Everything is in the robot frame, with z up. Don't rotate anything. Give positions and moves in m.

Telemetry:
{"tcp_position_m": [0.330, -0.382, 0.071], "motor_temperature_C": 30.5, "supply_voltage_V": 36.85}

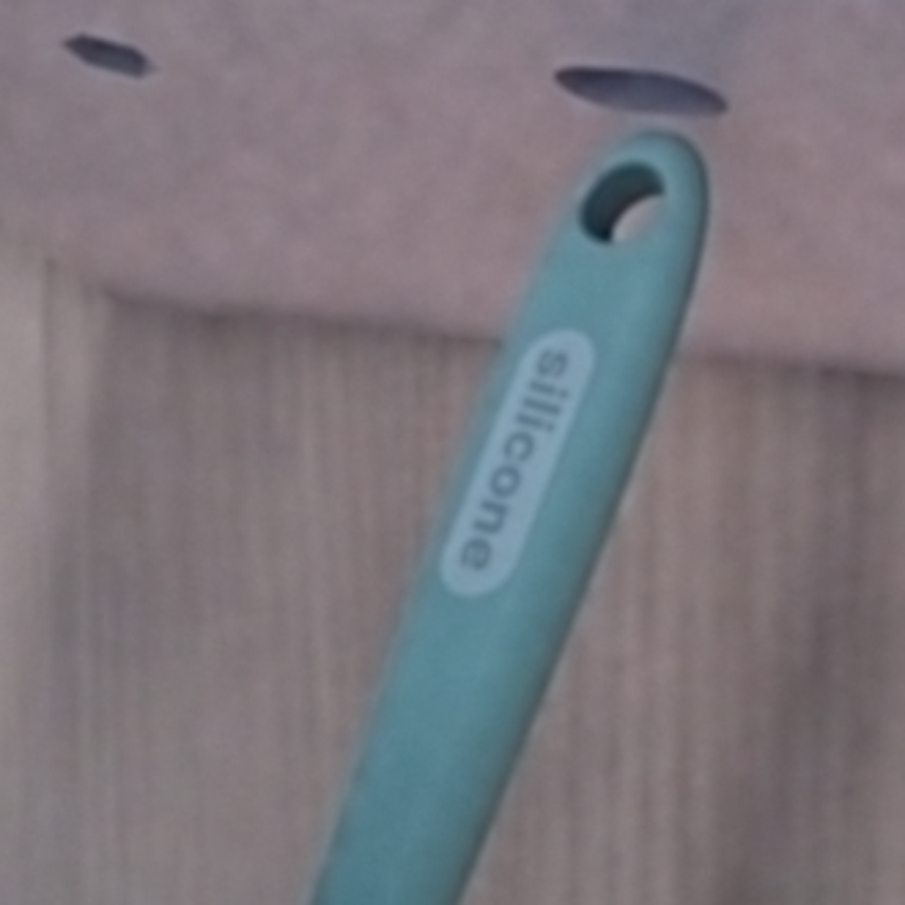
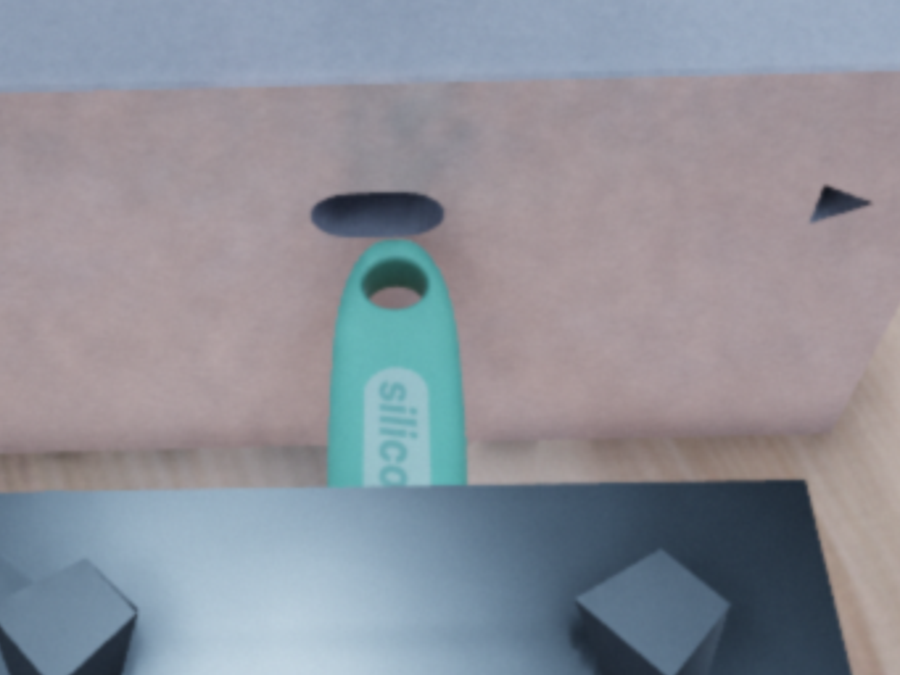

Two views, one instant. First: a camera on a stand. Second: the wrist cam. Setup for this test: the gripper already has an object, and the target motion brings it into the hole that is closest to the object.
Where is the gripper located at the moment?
[0.330, -0.382, 0.071]
